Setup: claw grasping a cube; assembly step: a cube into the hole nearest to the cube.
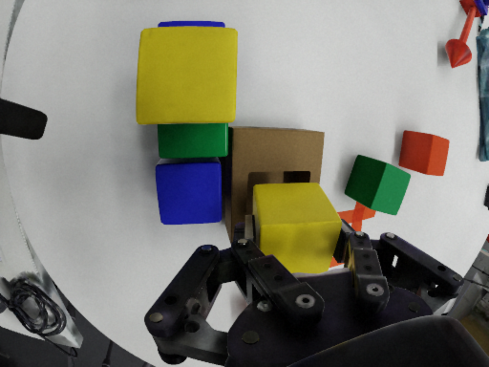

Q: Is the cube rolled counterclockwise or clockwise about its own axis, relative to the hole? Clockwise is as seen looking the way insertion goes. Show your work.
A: Across its leading end, its midline runs from [252, 210] to [314, 208]
Matched to the hole, that would run from [252, 209] to [314, 210]
So it's rolled about 4° counterclockwise
Final answer: counterclockwise
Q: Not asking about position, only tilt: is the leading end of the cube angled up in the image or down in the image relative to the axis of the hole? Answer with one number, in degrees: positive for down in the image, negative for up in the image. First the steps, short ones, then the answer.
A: Leading end at [284, 210]
50 mm back along its center line: [296, 255]
If it were straight, that would be at [312, 241]
The difference has a component of 14.2 px down in the image
At about 1.38 px/mm, that's 14.2 / 1.38 = 10.3 mm
Its rear end leans asin(10.3 / 50) = 12° that way, so its leading end points up in the image
Final answer: -12
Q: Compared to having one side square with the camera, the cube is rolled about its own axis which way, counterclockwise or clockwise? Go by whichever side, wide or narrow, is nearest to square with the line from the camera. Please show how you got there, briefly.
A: Across its leading end, its midline runs from [252, 210] to [314, 208]
Square to the camera, that would run from [253, 218] to [314, 201]
So it's rolled about 17° clockwise
Final answer: clockwise
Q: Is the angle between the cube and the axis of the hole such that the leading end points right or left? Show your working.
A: Leading end at [284, 210]
50 mm back along its center line: [296, 255]
If it were straight, that would be at [312, 241]
The difference has a component of 13.7 px left
At about 1.48 px/mm, that's 13.7 / 1.48 = 9.3 mm
Its rear end leans asin(9.3 / 50) = 11° that way, so its leading end points right
Final answer: right
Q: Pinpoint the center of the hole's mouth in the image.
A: [278, 202]
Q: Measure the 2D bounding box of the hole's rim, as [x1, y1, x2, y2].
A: [245, 171, 310, 233]
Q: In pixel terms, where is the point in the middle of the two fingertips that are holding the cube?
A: [288, 223]
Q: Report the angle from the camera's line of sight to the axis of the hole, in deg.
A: 29
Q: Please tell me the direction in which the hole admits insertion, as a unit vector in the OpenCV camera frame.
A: [-0.20, -0.28, 0.94]
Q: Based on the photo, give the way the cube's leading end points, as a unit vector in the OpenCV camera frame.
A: [-0.01, -0.47, 0.88]
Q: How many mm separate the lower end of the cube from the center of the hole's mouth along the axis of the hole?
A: 14.4 mm
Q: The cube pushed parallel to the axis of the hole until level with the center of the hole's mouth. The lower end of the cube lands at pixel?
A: [278, 203]
